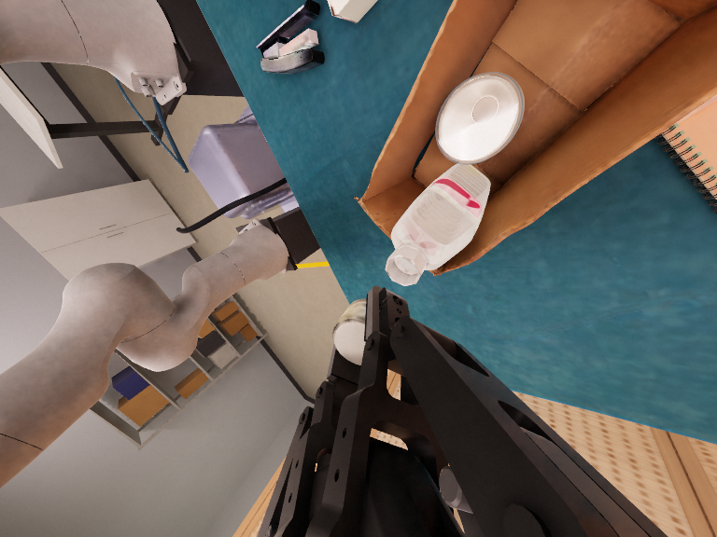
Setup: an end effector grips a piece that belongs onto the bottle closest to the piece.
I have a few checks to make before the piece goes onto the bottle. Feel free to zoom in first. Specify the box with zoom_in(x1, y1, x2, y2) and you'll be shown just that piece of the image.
zoom_in(320, 220, 450, 350)
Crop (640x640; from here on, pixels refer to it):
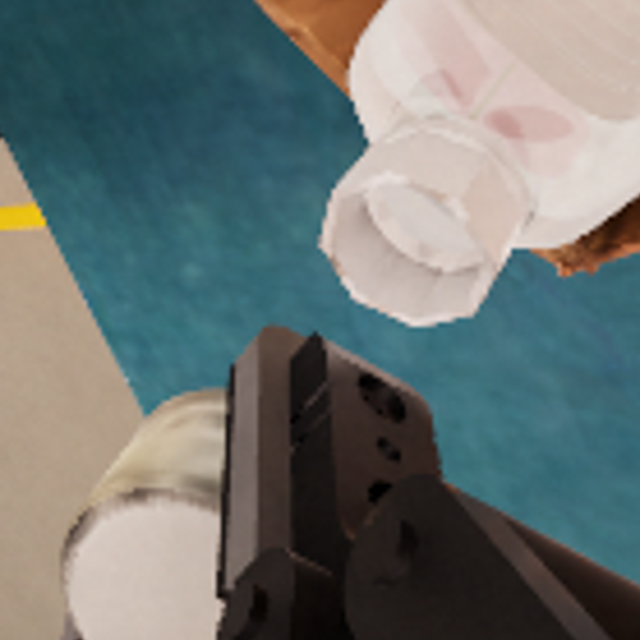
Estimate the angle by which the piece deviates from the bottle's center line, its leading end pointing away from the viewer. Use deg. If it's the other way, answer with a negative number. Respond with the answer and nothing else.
+18
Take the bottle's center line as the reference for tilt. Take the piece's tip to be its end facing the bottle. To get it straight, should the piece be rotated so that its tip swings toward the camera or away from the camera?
Toward the camera
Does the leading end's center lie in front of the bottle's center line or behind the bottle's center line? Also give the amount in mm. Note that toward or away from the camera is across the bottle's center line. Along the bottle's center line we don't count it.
14.9 mm behind
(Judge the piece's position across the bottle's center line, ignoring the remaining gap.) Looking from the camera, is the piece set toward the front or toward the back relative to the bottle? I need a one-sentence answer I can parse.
It is set toward the back.
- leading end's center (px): (242, 502)
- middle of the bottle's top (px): (401, 252)
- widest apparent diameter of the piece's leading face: 260 px
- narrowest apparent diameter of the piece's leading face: 203 px
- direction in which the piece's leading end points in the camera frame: [0.35, -0.34, 0.87]
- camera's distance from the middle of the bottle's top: 15.1 cm
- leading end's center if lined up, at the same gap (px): (271, 434)
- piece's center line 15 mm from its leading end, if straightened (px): (180, 591)
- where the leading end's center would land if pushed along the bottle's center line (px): (369, 320)
